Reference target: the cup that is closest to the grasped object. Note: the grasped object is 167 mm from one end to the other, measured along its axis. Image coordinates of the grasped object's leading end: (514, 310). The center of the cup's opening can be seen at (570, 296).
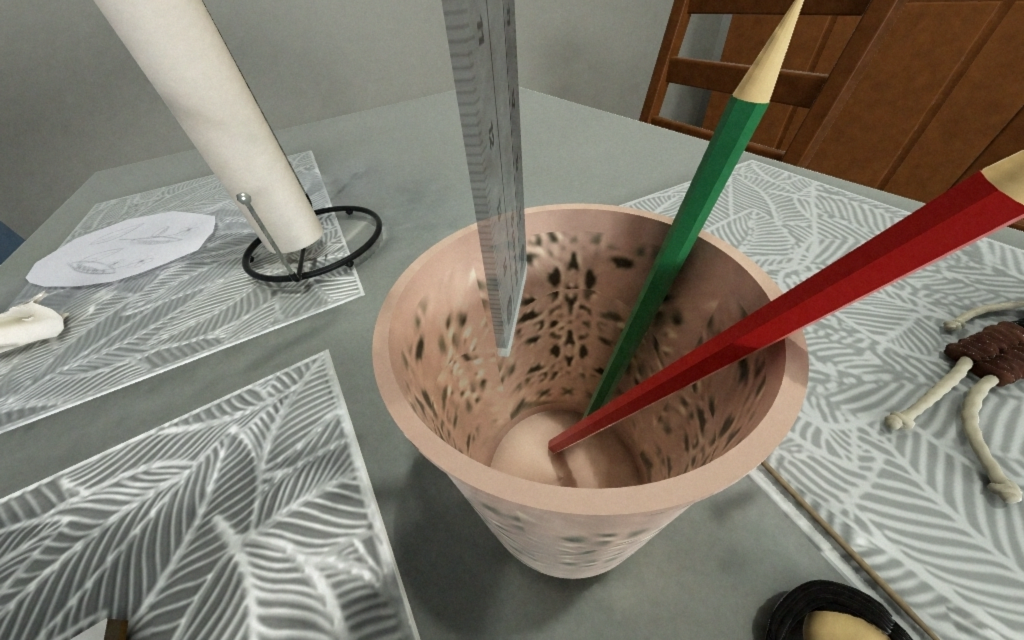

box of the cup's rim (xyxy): [389, 208, 783, 488]
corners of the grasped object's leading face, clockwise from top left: (520, 271), (527, 272), (508, 361), (499, 360)
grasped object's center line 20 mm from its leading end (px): (507, 232)
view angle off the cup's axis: 48°
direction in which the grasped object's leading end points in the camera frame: [0.07, 0.70, 0.71]
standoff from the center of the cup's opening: 2 mm
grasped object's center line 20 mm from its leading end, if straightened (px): (505, 232)
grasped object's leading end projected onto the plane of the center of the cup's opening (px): (515, 316)

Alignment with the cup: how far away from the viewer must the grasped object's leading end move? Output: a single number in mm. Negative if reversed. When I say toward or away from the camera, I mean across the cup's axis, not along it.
+6

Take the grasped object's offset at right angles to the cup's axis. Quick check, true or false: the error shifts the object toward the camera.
True

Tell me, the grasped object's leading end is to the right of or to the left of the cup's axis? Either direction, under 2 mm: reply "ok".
left

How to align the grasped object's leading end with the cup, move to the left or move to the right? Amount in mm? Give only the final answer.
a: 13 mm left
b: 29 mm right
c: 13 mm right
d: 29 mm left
c

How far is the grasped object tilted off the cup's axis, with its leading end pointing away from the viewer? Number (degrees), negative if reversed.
0

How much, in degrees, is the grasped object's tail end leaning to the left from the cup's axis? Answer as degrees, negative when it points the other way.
-1
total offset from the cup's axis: 14 mm
